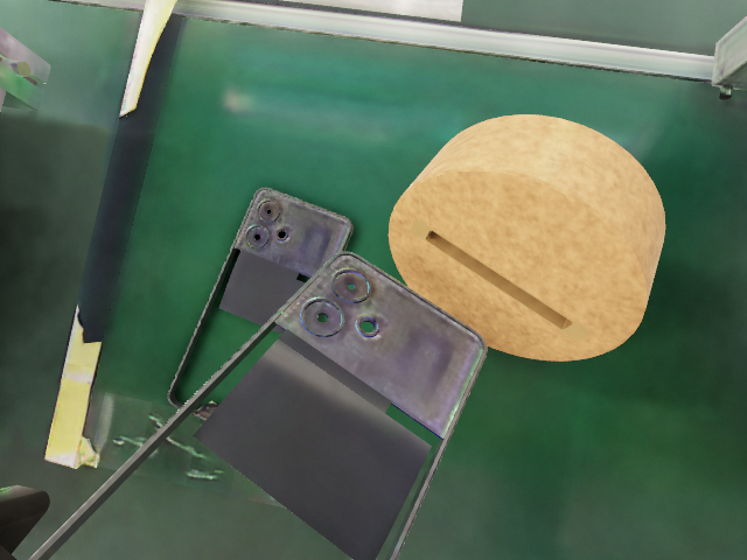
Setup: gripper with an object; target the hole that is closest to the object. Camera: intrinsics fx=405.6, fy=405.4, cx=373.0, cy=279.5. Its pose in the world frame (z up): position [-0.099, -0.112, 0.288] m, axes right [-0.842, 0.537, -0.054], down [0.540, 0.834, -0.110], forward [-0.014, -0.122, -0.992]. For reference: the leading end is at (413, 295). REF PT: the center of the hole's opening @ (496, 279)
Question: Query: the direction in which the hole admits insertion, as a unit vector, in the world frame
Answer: [-0.82, -0.35, -0.45]
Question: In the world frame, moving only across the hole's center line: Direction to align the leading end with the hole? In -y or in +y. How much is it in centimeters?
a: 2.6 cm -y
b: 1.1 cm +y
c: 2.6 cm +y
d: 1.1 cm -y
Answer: c
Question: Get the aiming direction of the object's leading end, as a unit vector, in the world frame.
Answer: [-0.75, -0.31, -0.58]
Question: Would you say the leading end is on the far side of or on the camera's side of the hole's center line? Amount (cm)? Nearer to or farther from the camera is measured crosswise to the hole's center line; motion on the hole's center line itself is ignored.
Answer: camera's side, 0.2 cm
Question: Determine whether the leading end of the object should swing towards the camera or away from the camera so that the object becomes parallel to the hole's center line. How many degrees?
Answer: towards, 9°
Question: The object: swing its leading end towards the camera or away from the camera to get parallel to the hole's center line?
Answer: towards
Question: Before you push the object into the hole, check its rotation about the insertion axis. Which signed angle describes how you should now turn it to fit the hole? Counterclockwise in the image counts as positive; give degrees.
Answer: -2°
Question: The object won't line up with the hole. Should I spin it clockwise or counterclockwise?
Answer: Spin it 2° clockwise.
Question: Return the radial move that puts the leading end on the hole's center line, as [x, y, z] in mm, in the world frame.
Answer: [-10.9, 25.8, 0.1]
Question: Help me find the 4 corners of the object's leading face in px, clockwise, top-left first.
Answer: (350, 248), (485, 334), (477, 342), (347, 258)
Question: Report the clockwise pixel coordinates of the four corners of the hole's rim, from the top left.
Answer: (430, 229), (574, 323), (562, 330), (424, 239)
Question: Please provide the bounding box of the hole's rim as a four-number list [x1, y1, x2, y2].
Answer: [424, 229, 574, 330]
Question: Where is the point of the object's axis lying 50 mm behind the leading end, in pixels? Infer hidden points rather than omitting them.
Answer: (353, 381)
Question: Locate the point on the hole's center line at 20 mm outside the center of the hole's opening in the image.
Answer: (479, 310)
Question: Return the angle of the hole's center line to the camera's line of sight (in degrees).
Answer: 50°
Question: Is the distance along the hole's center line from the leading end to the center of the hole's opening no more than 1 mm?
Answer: no
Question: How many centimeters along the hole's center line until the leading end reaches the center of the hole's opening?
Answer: 3.3 cm
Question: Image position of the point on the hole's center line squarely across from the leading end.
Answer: (467, 331)
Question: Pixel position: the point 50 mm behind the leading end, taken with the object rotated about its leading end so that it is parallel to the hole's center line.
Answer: (349, 388)
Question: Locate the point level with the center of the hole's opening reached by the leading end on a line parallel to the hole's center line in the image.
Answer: (446, 247)
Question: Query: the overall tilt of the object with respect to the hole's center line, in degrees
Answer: 9°
